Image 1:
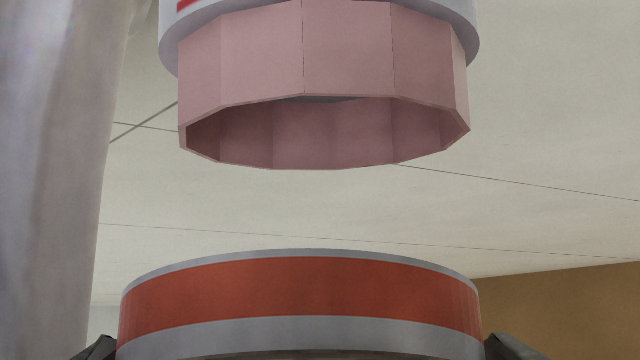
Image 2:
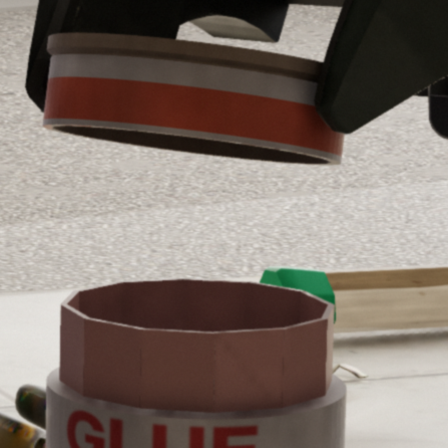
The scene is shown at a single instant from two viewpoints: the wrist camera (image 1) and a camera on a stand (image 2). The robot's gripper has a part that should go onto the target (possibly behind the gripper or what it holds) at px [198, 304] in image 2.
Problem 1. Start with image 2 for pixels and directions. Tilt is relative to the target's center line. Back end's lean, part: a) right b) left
a
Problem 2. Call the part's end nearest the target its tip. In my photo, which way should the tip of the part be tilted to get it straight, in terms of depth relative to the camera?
Away from the camera
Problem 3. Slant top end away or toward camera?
toward
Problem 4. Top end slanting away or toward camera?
away
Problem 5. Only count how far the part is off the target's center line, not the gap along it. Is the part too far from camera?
Yes
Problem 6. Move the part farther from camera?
No
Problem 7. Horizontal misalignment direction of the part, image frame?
left
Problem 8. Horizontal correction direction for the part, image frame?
right
